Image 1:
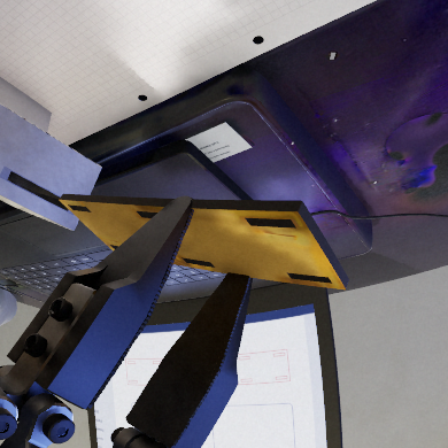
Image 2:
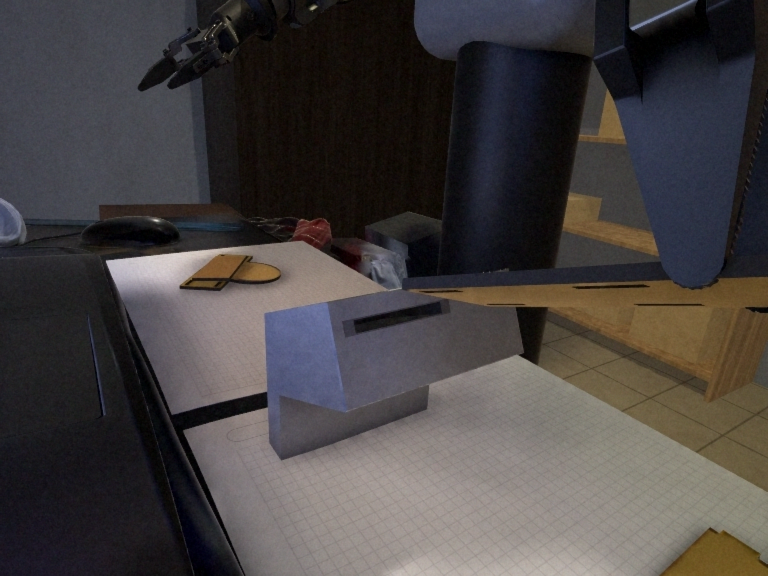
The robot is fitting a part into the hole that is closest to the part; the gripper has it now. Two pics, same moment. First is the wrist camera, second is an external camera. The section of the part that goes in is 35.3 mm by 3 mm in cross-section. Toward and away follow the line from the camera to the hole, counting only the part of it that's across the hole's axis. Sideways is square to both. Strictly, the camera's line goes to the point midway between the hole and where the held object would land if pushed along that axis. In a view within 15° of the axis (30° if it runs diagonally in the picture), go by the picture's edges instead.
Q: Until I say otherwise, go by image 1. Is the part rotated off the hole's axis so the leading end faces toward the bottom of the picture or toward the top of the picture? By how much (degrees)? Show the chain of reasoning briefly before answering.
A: Leading end at [89, 224]
50 mm back along its center line: [176, 236]
If it were straight, that would be at [181, 254]
The difference has a component of 16.1 px toward the top of the picture
At about 3.13 px/mm, that's 16.1 / 3.13 = 5.1 mm
Its tail end leans asin(5.1 / 50) = 6° that way, so its leading end points toward the bottom of the picture
Answer: down, 6 degrees

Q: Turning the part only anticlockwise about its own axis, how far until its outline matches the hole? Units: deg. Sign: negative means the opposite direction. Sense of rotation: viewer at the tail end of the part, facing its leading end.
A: 17

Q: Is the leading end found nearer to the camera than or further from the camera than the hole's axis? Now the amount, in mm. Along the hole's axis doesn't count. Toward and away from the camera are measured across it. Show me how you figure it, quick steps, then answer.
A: Image 1: leading end at [89, 224], hole at [40, 192]
Image 2: leading end at [448, 293], hole at [400, 316]
Let g be the gap along the axis, d the offset away from image 1's camera, and s the offset downward in image 1
s ≈ 6.7 mm
In image 1 it looks 22.4 mm out along the axis: 0.51 g + 0.86 d - 0.03 s = 22.4
In image 2 it looks 13.8 mm out along the axis: 0.56 g - 0.81 d - 0.19 s = 13.8
Solving: g = 34.9 mm, d = 5.6 mm
Answer: further, 5.6 mm

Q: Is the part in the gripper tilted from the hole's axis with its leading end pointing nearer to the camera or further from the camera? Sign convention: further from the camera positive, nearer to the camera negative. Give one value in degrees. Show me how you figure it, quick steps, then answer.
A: Leading end at [89, 224]
50 mm back along its center line: [176, 236]
If it were straight, that would be at [181, 254]
The difference has a component of 9.0 px nearer to the camera
At about 2.02 px/mm, that's 9.0 / 2.02 = 4.5 mm
Its tail end leans asin(4.5 / 50) = 5° that way, so its leading end points further from the camera
Answer: 5
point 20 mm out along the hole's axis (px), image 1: [63, 199]
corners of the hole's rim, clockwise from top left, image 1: [11, 170], [71, 203], [68, 211], [6, 179]
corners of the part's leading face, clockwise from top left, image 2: [400, 278], [489, 296], [488, 306], [399, 289]
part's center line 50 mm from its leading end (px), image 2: [634, 289]
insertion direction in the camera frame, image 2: [-0.53, 0.10, 0.84]
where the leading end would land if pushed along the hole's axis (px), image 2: [382, 302]
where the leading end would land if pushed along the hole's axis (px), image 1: [45, 208]
